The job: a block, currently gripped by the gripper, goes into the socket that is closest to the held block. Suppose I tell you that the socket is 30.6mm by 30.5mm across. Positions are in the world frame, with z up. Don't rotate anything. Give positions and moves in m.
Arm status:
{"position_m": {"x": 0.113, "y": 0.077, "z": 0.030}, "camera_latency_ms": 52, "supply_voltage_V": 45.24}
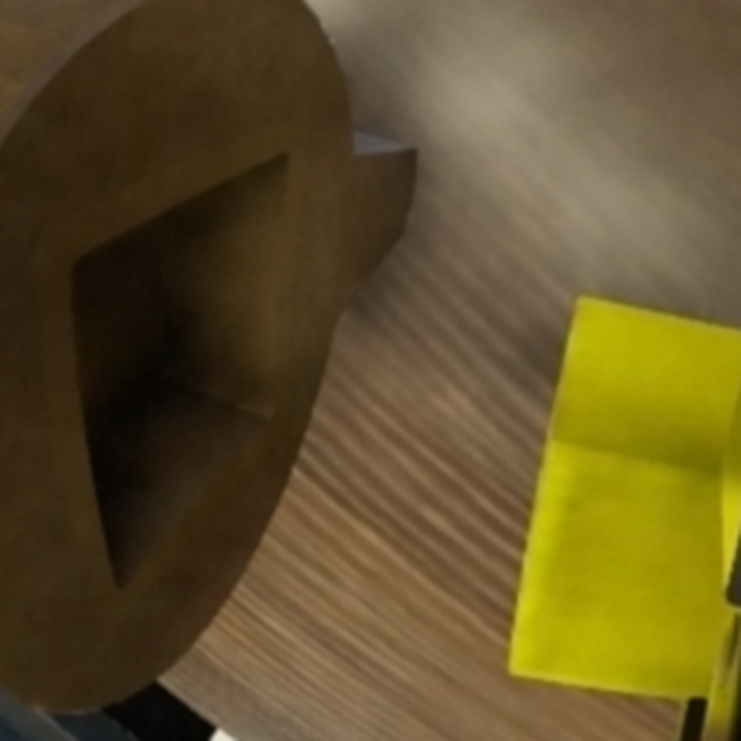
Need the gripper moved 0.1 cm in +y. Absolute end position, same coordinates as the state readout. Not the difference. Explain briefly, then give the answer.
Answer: Now at {"x": 0.113, "y": 0.077, "z": 0.030}
Move by {"x": 0.000, "y": 0.001, "z": 0.000}
x: 0.113 + 0.000 = 0.113
y: 0.077 + 0.001 = 0.078
z: 0.030 + 0.000 = 0.030
Answer: {"x": 0.113, "y": 0.078, "z": 0.030}
